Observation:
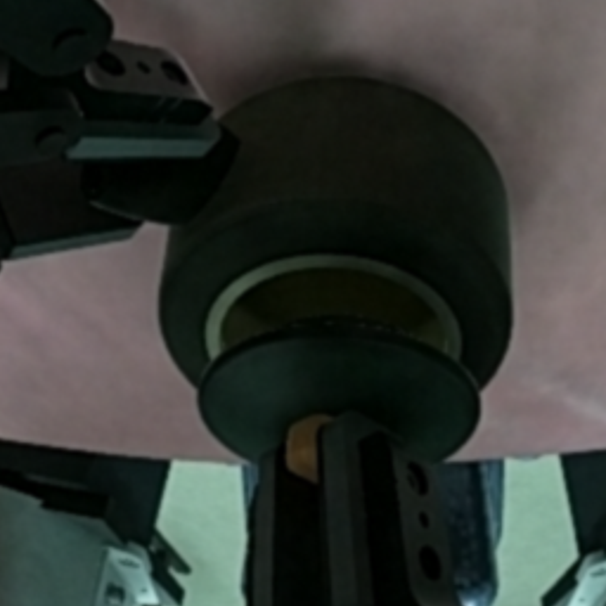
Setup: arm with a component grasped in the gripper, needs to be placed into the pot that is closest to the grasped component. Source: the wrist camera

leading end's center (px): (340,375)
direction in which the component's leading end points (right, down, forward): [0.04, -0.65, 0.75]
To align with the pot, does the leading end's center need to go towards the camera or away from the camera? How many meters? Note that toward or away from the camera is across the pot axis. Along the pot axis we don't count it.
0.000 m
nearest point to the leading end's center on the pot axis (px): (330,375)
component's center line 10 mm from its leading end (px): (338,412)
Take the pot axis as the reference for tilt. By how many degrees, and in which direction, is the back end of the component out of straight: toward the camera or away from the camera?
3°, away from the camera
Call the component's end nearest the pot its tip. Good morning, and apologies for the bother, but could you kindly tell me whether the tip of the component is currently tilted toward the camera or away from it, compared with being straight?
Toward
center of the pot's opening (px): (332,354)
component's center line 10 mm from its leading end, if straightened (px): (338,410)
